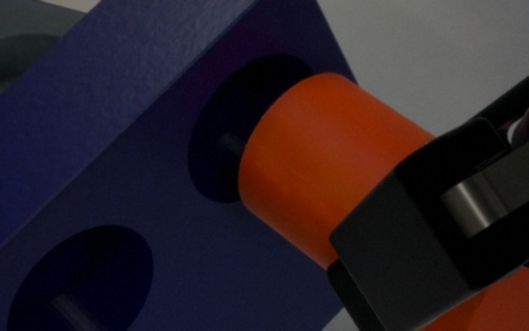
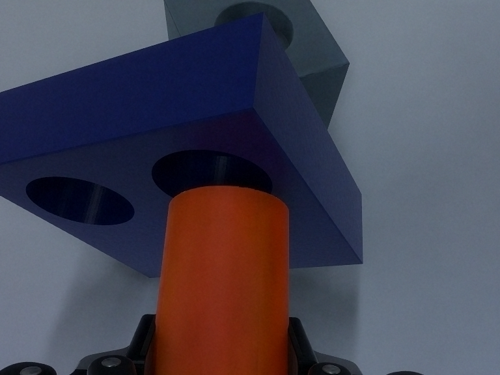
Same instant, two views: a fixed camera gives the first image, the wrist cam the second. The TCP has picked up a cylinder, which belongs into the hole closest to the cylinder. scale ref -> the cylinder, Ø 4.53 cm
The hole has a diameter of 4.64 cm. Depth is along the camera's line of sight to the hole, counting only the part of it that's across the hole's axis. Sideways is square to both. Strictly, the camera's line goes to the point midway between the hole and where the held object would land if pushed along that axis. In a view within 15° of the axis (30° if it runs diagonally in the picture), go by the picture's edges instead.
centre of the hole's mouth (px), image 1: (255, 130)
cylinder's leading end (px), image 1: (298, 145)
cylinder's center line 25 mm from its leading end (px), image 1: (362, 190)
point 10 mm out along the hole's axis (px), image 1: (278, 147)
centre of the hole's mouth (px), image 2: (212, 183)
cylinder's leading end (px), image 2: (229, 210)
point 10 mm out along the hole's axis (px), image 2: (208, 206)
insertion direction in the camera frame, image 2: [0.09, -0.87, 0.48]
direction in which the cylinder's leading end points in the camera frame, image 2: [0.04, -0.90, 0.43]
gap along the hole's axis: 9.7 mm
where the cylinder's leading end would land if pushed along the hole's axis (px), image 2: (231, 188)
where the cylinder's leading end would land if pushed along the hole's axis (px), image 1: (276, 128)
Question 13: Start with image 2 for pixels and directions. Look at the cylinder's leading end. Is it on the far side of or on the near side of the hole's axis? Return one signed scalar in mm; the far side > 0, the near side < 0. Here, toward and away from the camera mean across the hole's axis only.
2.3
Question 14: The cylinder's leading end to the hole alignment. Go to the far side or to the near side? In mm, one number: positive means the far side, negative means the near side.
-2.3
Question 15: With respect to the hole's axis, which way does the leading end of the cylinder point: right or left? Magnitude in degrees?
3° left
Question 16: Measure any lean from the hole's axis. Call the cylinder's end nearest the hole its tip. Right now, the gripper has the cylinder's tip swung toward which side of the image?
Left
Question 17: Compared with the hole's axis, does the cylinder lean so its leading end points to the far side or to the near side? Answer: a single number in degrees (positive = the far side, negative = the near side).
-3
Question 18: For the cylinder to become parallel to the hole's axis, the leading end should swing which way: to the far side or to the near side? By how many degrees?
3° to the far side
